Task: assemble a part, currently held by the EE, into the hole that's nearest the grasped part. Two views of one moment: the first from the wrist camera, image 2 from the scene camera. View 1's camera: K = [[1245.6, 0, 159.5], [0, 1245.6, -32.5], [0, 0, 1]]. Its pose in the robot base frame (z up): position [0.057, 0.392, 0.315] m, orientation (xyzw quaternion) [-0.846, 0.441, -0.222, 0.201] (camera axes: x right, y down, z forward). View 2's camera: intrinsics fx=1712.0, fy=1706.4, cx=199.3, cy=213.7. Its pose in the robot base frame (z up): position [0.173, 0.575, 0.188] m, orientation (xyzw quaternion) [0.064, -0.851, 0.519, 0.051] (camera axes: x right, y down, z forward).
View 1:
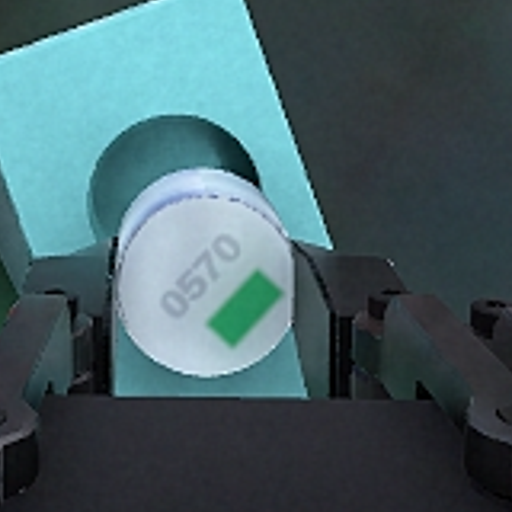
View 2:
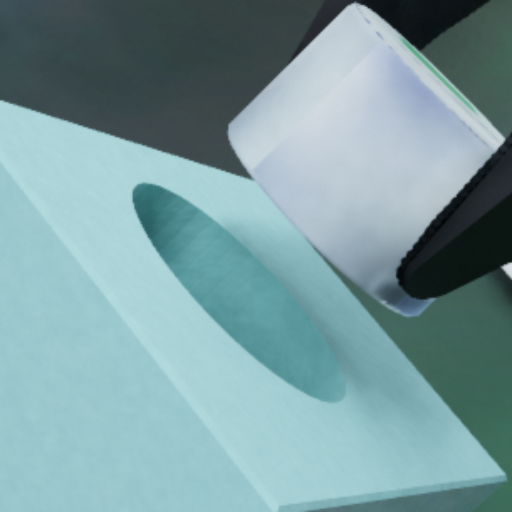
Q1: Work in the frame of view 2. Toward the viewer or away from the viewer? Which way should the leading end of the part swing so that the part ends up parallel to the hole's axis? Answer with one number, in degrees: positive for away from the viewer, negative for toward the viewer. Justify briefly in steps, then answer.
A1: Leading end at [321, 220]
20 mm back along its center line: [441, 103]
If it were straight, that would be at [442, 105]
The difference has a component of 0.3 px away from the viewer
At about 0.79 px/mm, that's 0.3 / 0.79 = 0.4 mm
Its tail end leans asin(0.4 / 20) = 1° that way, so its leading end points toward the viewer
So: +1
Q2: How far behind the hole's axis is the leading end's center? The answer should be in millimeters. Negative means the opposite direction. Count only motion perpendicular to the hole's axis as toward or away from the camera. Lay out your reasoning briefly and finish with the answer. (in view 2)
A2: Leading end at [321, 220], hole at [240, 290]
Gap along the axis ≈ 11.0 mm
Pushed straight in, it lands at [257, 282]
Its miss has a component of 18.0 px away from the viewer
Scale that way ≈ 2.04 px/mm
Offset = 18.0 / 2.04 = 8.8 mm
So: +8.8
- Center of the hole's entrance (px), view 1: [175, 202]
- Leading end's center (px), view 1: [201, 253]
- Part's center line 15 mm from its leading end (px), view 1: [204, 274]
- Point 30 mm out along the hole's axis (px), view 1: [175, 237]
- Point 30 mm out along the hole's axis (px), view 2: [426, 112]
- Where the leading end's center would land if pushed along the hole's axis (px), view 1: [200, 239]
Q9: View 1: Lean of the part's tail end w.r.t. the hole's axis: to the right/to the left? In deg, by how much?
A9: Right, 1°
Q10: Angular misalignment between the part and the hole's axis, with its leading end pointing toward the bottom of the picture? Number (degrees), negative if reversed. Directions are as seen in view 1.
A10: -1
